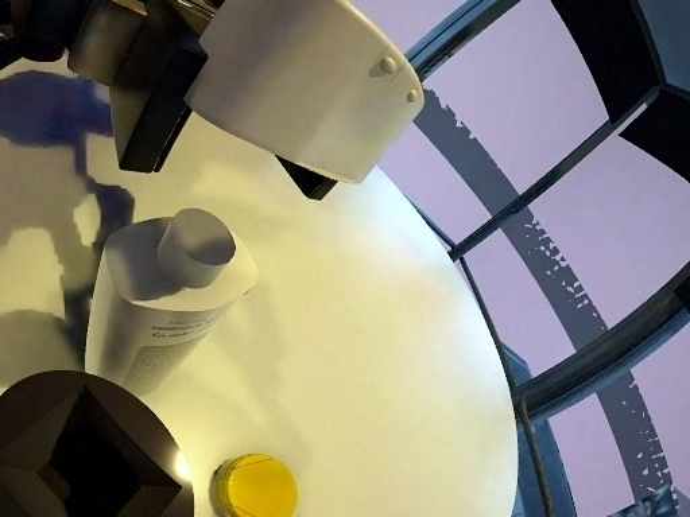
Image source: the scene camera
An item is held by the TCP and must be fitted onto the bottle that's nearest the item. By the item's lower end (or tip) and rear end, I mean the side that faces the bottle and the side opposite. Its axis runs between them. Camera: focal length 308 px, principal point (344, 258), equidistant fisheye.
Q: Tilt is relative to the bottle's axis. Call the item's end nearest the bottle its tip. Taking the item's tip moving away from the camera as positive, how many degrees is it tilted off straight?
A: -9°

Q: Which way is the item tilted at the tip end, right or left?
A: Right

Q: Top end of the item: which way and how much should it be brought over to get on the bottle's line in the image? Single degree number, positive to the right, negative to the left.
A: 6°
